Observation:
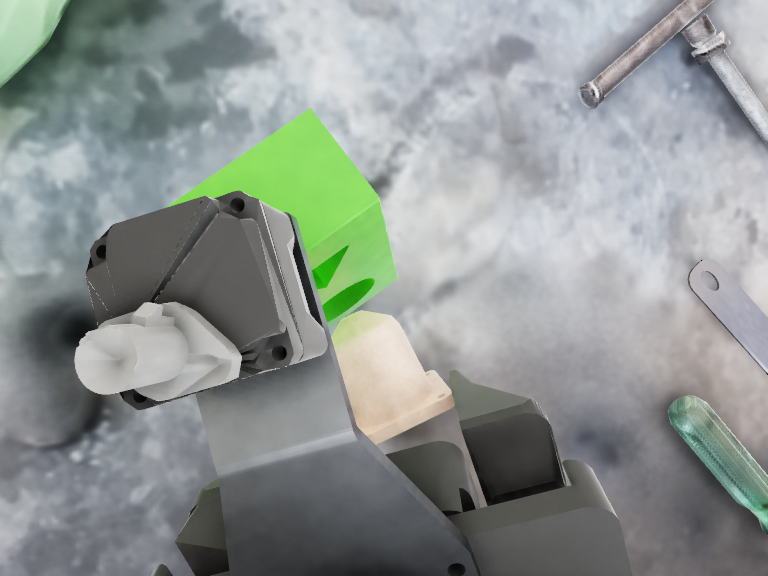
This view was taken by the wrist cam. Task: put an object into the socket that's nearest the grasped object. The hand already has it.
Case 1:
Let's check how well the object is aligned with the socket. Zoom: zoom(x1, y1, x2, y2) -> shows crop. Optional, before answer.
zoom(210, 200, 480, 470)
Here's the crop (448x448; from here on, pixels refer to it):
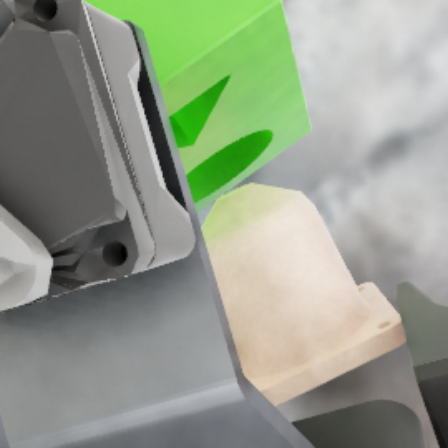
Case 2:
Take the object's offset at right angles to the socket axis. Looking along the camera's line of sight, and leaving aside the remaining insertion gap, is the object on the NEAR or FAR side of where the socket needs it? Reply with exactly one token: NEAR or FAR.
NEAR
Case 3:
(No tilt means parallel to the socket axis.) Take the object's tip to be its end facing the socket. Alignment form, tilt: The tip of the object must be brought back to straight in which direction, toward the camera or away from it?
The tip must be brought back 18° away from the camera.
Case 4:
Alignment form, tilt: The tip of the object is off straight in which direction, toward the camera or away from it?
The tip is off straight by 18° toward the camera.
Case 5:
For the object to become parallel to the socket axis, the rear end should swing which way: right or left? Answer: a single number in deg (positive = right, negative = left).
+10
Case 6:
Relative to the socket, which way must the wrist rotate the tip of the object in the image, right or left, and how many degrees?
Left, 10 degrees
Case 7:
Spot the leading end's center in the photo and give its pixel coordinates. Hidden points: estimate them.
(234, 191)
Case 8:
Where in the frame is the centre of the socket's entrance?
(217, 171)
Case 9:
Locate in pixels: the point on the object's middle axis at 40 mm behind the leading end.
(308, 347)
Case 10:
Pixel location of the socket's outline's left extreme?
(161, 211)
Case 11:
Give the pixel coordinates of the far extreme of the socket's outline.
(226, 183)
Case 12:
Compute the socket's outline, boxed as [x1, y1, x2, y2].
[160, 129, 273, 212]
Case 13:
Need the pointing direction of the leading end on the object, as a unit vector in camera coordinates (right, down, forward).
[-0.42, -0.90, -0.08]
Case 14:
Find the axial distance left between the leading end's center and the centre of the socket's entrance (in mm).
8 mm
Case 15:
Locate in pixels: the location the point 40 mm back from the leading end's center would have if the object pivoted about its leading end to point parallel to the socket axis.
(338, 338)
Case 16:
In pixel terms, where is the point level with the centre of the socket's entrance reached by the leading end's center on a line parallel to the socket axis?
(214, 163)
